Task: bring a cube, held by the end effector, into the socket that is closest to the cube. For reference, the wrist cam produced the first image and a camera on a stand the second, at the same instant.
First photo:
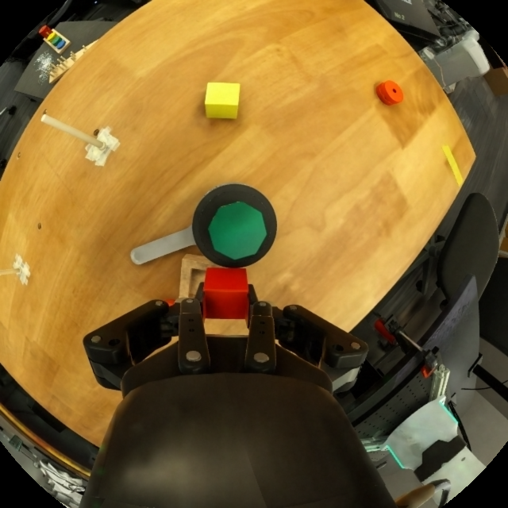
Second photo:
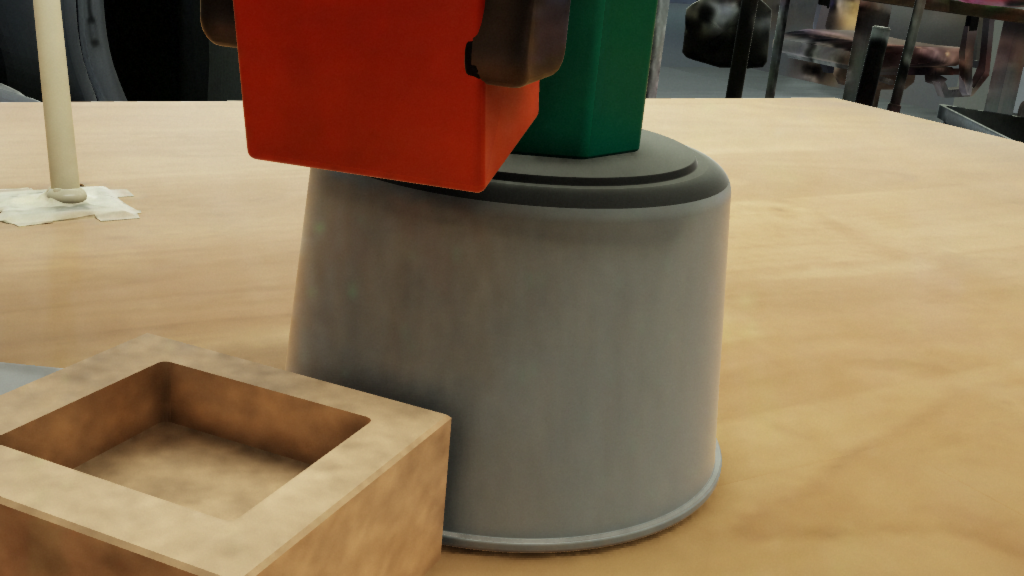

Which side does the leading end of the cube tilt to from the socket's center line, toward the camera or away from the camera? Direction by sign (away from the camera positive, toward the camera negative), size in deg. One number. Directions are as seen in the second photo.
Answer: +11
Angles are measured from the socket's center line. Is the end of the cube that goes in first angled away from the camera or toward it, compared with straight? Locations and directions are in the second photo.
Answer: away
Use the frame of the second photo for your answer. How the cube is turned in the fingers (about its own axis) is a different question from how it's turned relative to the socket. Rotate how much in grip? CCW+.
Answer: -2°
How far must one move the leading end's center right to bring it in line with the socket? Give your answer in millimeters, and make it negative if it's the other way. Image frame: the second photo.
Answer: -27
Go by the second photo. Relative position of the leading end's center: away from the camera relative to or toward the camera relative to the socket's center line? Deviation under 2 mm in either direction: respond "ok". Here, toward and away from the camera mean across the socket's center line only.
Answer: away
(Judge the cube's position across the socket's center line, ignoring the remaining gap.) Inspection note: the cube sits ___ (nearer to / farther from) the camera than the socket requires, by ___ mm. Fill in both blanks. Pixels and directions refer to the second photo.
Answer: Farther from, 10 mm
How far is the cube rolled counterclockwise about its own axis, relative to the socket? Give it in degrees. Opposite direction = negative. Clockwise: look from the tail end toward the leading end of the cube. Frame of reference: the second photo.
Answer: +8
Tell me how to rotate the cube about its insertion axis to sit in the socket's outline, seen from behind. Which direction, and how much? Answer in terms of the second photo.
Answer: Clockwise, 8 degrees
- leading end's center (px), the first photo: (226, 281)
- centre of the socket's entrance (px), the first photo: (207, 285)
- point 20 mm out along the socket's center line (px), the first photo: (205, 293)
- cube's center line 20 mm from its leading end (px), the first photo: (226, 295)
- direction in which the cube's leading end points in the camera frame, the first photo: [-0.10, -0.44, 0.89]
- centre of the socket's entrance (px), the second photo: (192, 429)
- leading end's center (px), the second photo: (401, 138)
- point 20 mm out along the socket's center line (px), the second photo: (192, 294)
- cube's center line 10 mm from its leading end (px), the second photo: (399, 70)
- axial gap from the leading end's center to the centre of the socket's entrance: 41 mm
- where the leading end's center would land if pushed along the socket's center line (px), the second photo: (385, 402)
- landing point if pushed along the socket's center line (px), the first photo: (226, 267)
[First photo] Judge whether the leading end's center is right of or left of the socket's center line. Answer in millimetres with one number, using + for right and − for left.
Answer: +18
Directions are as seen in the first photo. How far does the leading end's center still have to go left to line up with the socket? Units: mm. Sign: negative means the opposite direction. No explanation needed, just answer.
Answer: +18
